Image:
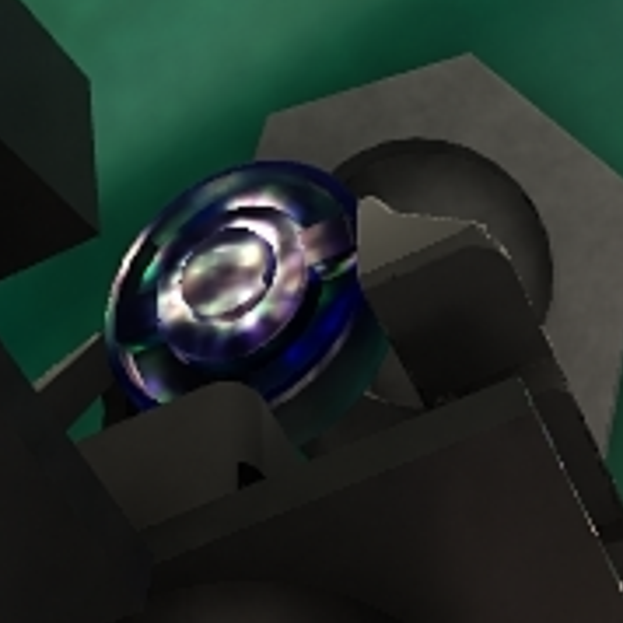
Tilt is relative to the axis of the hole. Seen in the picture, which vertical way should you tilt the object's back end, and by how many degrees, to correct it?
Down, 21°
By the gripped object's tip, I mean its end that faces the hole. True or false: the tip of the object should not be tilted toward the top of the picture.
False
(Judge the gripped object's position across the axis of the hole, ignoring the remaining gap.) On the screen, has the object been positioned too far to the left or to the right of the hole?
It has been positioned too far to the left.
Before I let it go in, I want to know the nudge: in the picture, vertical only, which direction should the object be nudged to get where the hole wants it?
Up
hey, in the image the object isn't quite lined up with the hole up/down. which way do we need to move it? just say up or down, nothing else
up
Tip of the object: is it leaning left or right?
Right.
